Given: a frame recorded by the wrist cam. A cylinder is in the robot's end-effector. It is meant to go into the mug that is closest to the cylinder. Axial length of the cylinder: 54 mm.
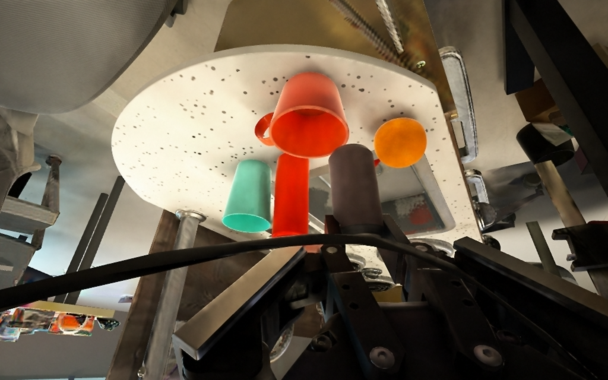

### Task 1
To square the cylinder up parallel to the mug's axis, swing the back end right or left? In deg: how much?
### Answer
left, 4°
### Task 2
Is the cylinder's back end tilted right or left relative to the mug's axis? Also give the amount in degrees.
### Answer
right, 4°
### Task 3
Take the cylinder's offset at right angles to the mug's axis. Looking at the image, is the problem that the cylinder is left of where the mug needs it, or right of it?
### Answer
It's right of it.
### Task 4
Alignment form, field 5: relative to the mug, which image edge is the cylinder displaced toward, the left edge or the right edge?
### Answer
Right edge
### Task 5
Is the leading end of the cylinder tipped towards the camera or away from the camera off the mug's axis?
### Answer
towards
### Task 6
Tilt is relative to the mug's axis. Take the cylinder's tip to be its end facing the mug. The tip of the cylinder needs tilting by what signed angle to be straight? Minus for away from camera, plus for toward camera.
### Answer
-6°
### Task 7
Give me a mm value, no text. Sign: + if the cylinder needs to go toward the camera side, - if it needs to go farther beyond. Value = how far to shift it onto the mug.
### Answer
-15.8
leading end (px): [349, 153]
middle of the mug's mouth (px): [308, 135]
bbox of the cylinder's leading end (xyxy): [330, 142, 370, 163]
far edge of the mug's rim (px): [310, 157]
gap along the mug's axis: 28.2 mm
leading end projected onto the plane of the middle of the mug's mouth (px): [348, 119]
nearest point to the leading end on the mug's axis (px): [307, 168]
